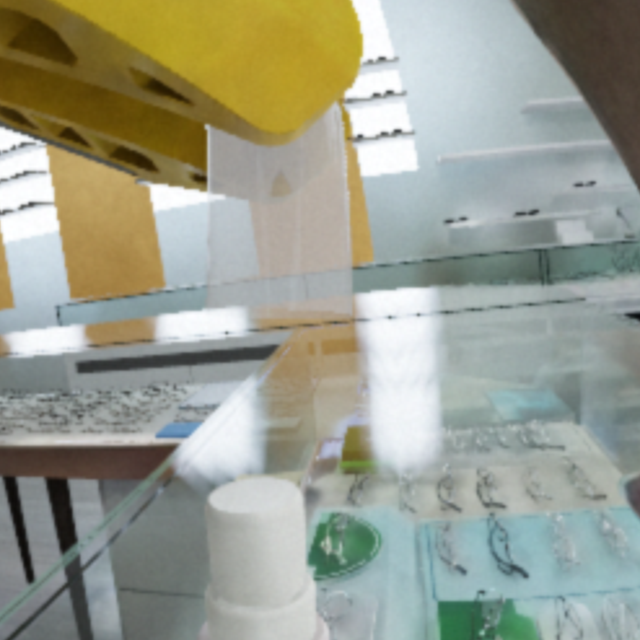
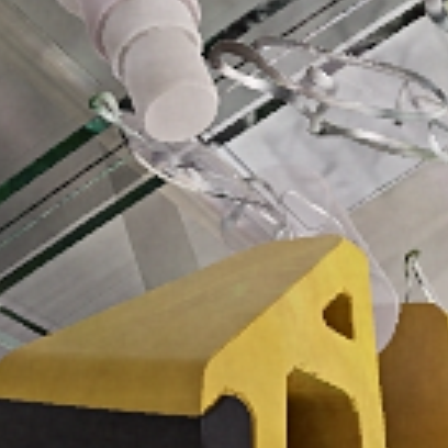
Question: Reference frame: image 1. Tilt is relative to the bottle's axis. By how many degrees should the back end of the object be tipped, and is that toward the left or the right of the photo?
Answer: 8°, toward the left.

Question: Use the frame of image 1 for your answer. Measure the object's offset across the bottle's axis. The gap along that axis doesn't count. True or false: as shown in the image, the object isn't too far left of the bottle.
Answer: True

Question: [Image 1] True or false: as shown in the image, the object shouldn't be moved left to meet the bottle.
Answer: False

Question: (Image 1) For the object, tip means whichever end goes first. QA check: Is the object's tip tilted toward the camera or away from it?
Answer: The tip is tilted 10° toward the camera.

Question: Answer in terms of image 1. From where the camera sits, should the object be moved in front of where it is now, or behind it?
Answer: behind

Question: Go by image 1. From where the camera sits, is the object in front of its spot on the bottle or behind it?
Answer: in front

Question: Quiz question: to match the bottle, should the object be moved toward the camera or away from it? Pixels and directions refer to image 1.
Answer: Away from it
